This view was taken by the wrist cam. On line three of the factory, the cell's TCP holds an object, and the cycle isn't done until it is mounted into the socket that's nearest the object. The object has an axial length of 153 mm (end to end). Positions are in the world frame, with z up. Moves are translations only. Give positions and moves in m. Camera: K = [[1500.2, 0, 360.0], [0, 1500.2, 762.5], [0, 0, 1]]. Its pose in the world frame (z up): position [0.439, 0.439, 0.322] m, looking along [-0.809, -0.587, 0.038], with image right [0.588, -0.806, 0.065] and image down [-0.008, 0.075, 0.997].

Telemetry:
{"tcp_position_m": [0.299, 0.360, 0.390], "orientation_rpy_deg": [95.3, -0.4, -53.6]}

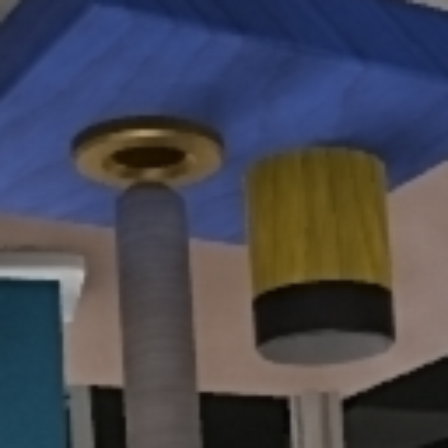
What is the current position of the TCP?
[0.299, 0.360, 0.390]
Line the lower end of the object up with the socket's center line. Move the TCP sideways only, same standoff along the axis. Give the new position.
[0.297, 0.359, 0.390]
